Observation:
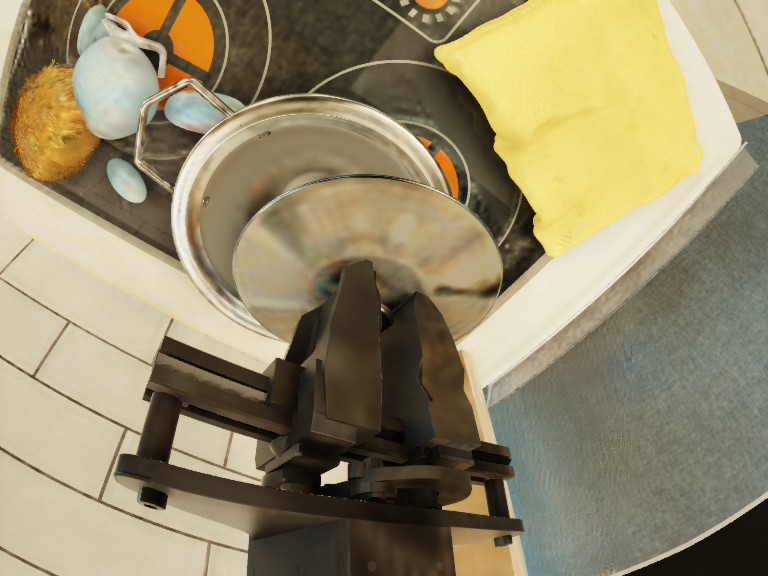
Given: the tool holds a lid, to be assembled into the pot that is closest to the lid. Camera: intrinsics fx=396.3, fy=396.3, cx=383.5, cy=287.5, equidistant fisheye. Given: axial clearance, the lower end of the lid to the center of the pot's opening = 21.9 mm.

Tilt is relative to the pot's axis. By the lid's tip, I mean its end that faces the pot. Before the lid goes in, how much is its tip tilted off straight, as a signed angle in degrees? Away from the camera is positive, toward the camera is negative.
-11°

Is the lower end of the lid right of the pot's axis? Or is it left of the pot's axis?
Right

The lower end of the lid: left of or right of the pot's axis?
Right
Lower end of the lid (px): (367, 290)
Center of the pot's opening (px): (309, 244)
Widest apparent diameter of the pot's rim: 248 px
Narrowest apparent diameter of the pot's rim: 215 px
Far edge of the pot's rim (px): (307, 336)
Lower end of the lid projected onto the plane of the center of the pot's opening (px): (366, 252)
